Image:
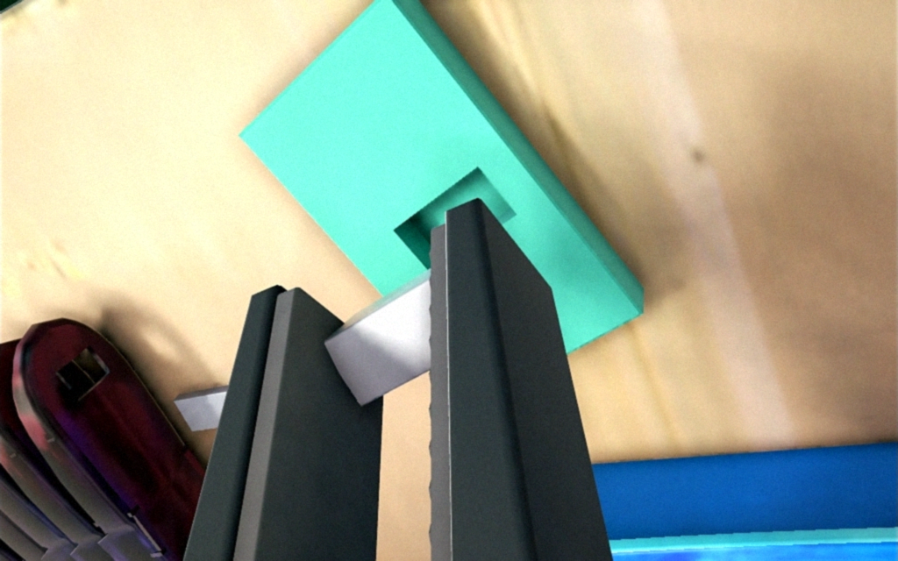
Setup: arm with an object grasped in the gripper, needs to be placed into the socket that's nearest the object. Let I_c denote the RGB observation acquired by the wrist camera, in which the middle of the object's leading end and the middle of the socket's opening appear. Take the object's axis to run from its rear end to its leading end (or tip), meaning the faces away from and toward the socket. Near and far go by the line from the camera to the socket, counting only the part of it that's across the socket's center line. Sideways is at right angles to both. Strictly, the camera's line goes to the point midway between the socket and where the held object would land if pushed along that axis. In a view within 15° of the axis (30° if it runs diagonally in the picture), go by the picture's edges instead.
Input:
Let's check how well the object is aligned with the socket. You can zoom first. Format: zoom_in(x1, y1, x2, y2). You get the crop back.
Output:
zoom_in(320, 80, 670, 430)
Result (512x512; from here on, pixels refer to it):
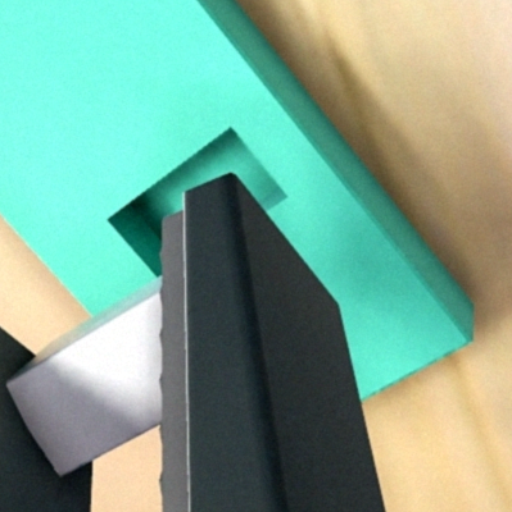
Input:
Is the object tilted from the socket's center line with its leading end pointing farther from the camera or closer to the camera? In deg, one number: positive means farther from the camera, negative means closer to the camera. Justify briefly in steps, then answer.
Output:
If it were straight, the object would be seen about 35° from end-on
It's seen about 28° from end-on
Its rear end leans 35 - 28 = 7° closer to the camera, so its leading end points farther from the camera
Final answer: 7
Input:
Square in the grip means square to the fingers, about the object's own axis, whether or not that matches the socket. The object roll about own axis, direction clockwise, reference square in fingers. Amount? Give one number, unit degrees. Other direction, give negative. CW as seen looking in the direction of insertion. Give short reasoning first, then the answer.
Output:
Across its leading end, its midline runs from (128, 294) to (185, 381)
Square in the fingers, that would run from (135, 291) to (179, 384)
So it's rolled about 9° counterclockwise
Final answer: -9
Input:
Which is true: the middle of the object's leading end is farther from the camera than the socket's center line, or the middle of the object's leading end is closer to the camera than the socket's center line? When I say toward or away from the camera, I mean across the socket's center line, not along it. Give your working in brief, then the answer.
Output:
Leading end at (157, 338), socket at (194, 208)
Gap along the axis ≈ 31.2 mm
Pushed straight in, it lands at (225, 208)
Its miss has a component of 14.9 px closer to the camera
Scale that way ≈ 7.32 px/mm
Offset = 14.9 / 7.32 = 2.0 mm
Final answer: Closer
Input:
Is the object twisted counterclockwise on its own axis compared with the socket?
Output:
No
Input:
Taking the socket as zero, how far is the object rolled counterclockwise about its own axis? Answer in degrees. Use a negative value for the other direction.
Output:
-4
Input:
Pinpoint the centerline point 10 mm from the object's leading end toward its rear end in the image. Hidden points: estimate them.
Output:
(120, 377)
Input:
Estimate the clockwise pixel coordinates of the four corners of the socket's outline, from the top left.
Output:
(106, 219), (231, 126), (288, 196), (161, 282)
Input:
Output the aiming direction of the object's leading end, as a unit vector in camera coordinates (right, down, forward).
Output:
[0.29, -0.30, 0.91]
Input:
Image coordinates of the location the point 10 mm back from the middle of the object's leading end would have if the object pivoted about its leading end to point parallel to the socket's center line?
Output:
(127, 395)
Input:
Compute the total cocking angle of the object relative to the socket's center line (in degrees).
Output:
11 degrees
